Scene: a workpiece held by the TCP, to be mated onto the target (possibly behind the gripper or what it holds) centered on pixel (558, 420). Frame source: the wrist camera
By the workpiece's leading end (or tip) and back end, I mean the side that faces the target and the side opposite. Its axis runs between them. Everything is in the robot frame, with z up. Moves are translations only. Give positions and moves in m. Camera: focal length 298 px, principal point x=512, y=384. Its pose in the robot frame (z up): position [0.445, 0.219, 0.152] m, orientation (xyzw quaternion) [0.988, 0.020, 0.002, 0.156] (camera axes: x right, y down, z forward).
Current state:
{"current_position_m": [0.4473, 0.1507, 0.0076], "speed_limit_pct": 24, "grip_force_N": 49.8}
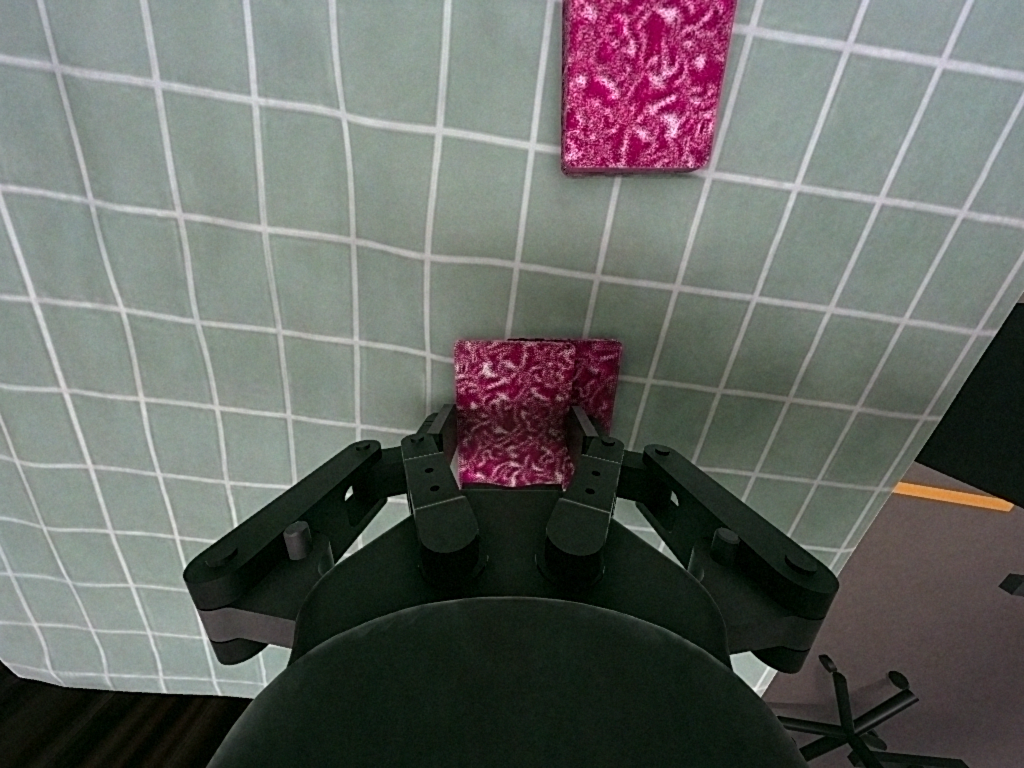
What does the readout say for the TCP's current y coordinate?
0.1507 m
